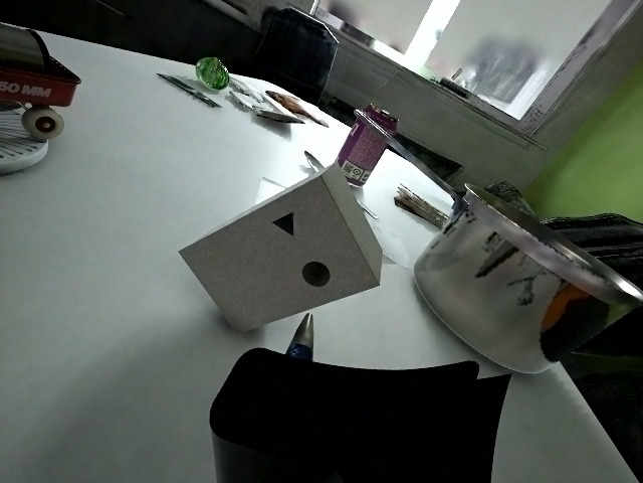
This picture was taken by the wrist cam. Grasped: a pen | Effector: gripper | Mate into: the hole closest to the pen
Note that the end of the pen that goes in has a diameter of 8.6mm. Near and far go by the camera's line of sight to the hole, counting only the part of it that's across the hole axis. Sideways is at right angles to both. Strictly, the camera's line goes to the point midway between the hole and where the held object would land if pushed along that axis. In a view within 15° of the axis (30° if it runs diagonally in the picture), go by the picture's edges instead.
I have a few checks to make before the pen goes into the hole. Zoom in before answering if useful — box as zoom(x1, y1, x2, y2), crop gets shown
zoom(260, 180, 430, 350)
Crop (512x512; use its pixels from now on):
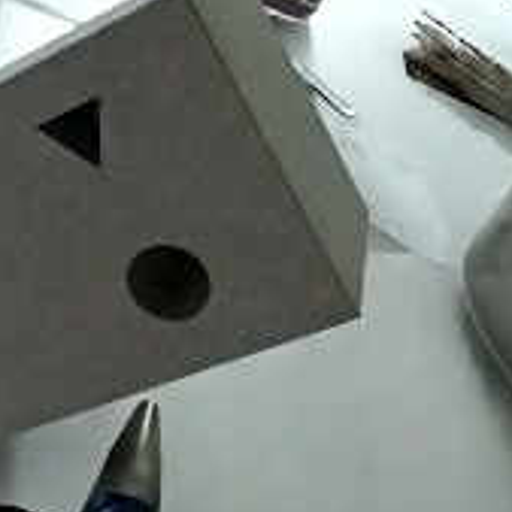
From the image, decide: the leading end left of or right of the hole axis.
Right
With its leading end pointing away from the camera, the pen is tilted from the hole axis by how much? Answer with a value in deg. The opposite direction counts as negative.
-7
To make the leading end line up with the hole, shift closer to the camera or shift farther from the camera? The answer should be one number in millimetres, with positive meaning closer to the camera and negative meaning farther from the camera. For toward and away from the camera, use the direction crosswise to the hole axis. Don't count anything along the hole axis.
-6.6
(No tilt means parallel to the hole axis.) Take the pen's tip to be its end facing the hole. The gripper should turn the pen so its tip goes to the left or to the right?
So the tip goes to the right.
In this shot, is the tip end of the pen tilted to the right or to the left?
It's tilted to the left.
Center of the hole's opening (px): (168, 283)
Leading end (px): (148, 407)
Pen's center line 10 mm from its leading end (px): (129, 482)
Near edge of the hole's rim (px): (183, 249)
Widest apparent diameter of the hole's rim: 87 px
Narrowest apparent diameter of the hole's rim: 73 px
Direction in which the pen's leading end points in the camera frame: [0.15, -0.54, 0.82]
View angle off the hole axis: 33 degrees
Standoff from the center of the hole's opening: 34.3 mm
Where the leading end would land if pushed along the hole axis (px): (209, 260)
